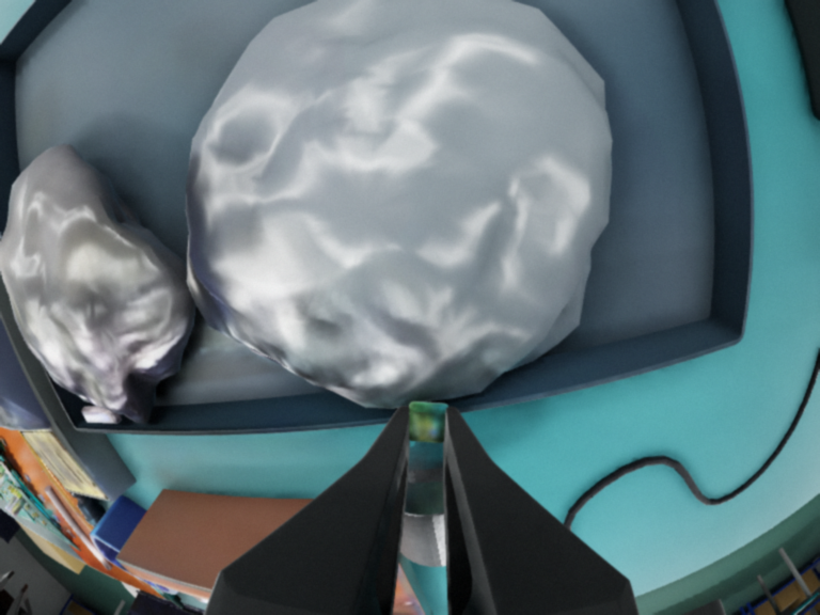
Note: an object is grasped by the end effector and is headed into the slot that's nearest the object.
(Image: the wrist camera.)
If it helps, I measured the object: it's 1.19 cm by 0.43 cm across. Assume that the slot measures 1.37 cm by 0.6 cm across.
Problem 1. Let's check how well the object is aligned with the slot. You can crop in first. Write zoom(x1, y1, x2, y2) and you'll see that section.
zoom(370, 390, 500, 520)
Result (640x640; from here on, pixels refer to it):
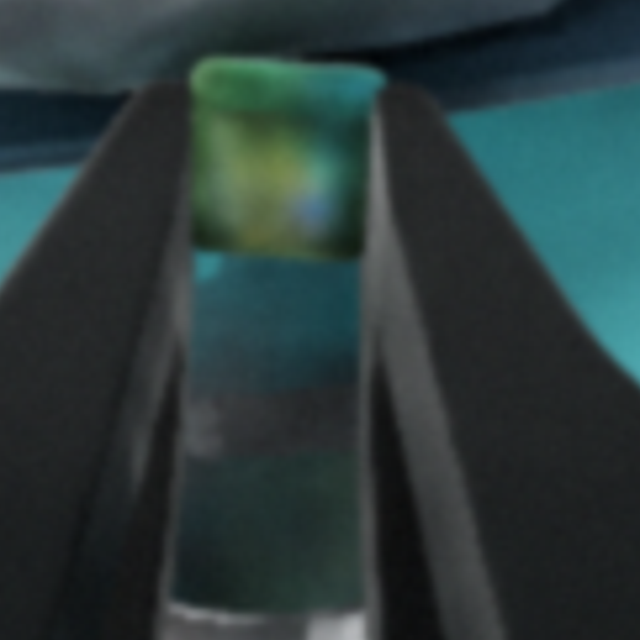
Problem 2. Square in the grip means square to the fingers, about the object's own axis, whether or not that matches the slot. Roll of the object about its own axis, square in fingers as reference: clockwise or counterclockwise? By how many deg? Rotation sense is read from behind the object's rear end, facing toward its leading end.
clockwise, 1 deg
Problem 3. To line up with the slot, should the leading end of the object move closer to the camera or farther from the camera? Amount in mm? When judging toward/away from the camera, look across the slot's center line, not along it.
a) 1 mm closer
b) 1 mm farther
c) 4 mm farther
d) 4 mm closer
d
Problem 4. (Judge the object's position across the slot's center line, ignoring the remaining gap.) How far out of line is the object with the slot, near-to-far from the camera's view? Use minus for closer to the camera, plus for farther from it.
+4 mm
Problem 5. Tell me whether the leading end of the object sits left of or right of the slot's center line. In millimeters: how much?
right, 1 mm
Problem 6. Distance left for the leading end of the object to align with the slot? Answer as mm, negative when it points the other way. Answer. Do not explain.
1
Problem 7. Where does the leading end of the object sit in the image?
(276, 245)
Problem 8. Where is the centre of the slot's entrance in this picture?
(287, 421)
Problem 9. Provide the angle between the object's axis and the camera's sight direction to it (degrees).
49 deg
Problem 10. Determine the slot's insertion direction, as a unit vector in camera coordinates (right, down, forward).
[0.15, 0.93, 0.33]
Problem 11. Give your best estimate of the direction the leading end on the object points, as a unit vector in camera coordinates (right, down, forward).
[-0.04, 0.94, 0.34]
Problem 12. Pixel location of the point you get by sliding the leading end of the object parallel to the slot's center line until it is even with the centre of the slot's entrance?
(299, 381)
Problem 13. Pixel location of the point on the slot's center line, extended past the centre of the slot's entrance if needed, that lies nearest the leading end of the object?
(262, 285)
